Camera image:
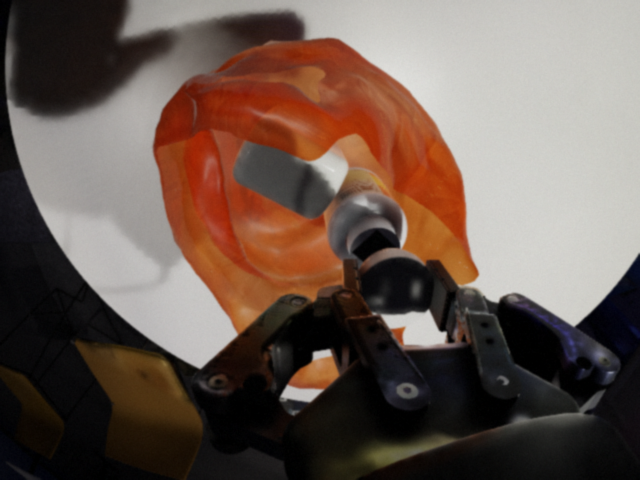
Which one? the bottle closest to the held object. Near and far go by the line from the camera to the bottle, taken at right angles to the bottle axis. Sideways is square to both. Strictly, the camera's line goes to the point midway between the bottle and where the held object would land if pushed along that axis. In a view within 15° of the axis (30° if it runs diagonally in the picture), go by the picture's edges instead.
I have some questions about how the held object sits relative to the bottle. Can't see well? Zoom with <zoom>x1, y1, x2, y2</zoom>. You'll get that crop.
<zoom>320, 190, 440, 310</zoom>
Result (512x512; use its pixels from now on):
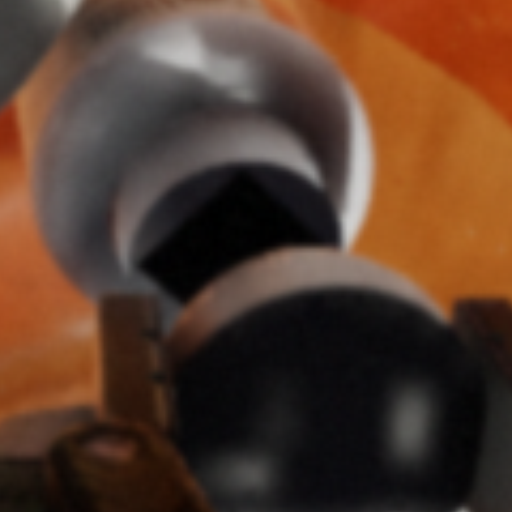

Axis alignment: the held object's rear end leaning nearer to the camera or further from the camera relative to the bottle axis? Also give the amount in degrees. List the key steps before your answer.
If it were straight, the held object would be seen about 39° from end-on
It's seen about 26° from end-on
Its rear end leans 39 - 26 = 13° nearer to the camera, so its leading end points further from the camera
Answer: Nearer, 13 deg

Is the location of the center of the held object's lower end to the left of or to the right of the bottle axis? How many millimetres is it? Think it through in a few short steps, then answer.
Leading end at (301, 386), bottle at (237, 260)
Gap along the axis ≈ 32.3 mm
Pushed straight on, it lands at (247, 255)
Its miss has a component of 11.7 px to the right
Scale that way ≈ 6.95 px/mm
Offset = 11.7 / 6.95 = 1.7 mm
Answer: Right, 1.7 mm
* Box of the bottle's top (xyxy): [126, 159, 343, 353]
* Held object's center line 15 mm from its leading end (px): (322, 440)
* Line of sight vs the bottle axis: 33 deg
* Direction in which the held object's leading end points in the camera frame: [0.04, -0.30, 0.95]
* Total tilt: 12 deg
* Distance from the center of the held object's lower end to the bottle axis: 1.7 mm
